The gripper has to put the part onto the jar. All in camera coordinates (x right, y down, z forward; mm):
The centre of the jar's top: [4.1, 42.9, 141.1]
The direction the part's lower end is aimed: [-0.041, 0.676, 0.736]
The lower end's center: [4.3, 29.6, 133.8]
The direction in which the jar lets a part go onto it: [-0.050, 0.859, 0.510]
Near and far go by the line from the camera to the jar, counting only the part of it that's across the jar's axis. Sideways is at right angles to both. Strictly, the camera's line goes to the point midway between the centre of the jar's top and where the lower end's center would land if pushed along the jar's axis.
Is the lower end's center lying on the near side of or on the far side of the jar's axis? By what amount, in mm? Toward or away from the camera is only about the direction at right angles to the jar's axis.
0.5 mm to the far side
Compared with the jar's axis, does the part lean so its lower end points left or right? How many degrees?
1.2° left
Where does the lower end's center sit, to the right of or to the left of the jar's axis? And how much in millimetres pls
0.6 mm left
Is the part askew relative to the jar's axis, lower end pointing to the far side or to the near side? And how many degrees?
16.6° to the far side
